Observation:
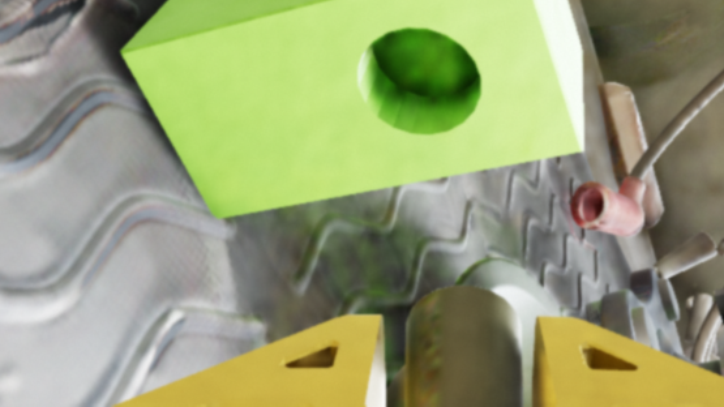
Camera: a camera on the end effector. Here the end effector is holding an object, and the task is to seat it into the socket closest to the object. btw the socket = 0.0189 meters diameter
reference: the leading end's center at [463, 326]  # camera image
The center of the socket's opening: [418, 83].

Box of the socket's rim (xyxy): [357, 28, 480, 134]
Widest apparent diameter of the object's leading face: 114 px
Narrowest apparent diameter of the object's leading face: 84 px
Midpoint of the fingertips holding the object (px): [459, 342]
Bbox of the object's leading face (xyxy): [406, 283, 520, 367]
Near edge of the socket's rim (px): [428, 29]
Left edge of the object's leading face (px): [406, 318]
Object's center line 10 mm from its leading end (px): [463, 395]
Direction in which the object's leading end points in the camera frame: [0.03, -0.44, 0.89]
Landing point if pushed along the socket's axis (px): [487, 154]
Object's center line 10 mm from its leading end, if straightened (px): [453, 397]

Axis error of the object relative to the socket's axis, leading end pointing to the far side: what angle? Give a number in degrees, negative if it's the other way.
3.3

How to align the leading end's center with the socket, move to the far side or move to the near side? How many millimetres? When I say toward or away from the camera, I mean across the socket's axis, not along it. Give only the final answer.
Near side, 10.3 mm

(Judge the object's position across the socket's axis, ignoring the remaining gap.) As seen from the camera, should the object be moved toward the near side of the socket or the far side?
near

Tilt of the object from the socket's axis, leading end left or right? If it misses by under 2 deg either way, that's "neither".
Left

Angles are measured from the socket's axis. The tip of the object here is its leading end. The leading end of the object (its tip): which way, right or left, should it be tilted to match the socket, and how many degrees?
Right, 6.2°

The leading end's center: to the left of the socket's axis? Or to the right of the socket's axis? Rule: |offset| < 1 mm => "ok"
Right

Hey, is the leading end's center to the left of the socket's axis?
No
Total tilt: 7.0 deg
